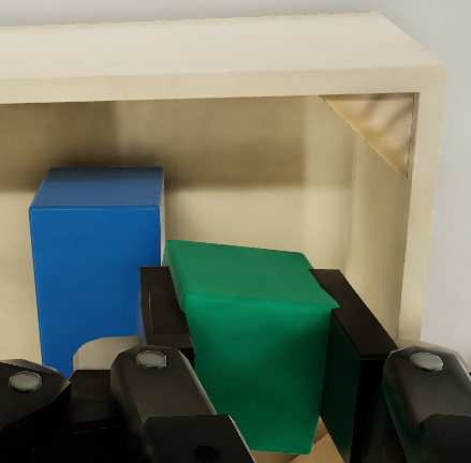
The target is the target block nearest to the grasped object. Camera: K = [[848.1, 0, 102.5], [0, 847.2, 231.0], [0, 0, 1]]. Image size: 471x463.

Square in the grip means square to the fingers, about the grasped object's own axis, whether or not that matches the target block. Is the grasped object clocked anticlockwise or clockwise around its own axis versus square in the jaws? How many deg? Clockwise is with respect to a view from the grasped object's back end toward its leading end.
6 degrees clockwise
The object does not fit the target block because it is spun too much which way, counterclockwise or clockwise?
clockwise
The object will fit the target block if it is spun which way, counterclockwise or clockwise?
counterclockwise
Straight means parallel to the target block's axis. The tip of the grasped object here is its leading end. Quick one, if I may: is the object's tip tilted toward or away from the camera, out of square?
Away
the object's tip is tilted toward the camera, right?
no
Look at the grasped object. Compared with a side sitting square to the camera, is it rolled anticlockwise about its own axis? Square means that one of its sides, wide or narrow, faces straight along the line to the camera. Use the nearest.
no
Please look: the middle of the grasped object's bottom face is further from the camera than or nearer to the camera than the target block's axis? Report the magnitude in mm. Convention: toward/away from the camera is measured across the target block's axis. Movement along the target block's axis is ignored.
15.1 mm nearer
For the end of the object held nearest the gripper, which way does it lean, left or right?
right
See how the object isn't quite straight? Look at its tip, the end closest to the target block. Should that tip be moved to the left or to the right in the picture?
Right
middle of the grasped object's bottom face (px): (223,312)
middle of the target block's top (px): (99,327)
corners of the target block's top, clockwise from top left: (25,207), (159,206), (166,436), (47,433)
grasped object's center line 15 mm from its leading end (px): (237,345)
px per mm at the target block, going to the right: 4.3
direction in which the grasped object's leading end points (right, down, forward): [-0.04, -0.33, 0.94]
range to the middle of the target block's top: 19.9 cm
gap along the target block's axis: 13.0 mm
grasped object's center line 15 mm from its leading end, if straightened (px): (224,349)
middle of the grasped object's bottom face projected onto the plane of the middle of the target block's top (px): (222,284)
